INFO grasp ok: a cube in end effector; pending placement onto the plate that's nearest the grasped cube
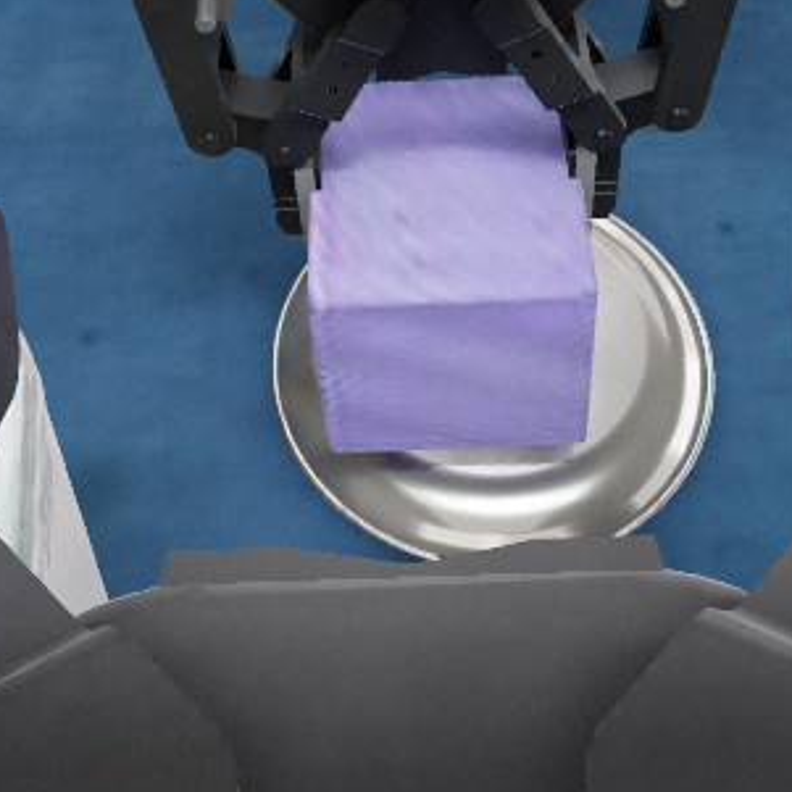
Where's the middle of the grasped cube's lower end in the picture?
[451, 335]
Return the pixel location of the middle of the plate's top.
[491, 330]
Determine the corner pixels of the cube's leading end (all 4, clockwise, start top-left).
[332, 239], [556, 229], [587, 445], [330, 456]
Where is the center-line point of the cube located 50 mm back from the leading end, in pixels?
[448, 229]
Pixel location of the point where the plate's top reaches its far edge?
[492, 191]
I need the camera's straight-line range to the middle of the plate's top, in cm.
44.1 cm
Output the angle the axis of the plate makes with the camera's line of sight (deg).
33°
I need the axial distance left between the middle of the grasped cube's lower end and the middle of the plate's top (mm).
25 mm
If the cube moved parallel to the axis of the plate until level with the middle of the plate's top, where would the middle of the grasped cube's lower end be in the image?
[451, 380]
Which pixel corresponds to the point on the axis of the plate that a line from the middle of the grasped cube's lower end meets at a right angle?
[493, 283]
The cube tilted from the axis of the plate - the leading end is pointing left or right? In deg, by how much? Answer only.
right, 1°
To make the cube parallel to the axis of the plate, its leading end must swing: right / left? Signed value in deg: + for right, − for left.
-1
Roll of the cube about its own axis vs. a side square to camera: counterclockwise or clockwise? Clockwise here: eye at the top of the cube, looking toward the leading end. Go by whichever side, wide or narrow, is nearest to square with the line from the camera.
counterclockwise
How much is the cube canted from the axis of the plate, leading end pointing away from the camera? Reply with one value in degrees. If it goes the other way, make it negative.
0
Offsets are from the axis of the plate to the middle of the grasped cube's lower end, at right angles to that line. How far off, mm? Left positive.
12 mm
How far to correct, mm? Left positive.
-12 mm
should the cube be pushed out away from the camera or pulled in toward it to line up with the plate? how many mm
pushed out away from the camera, 18 mm
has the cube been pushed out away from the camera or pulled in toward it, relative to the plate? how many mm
pulled in toward the camera, 18 mm
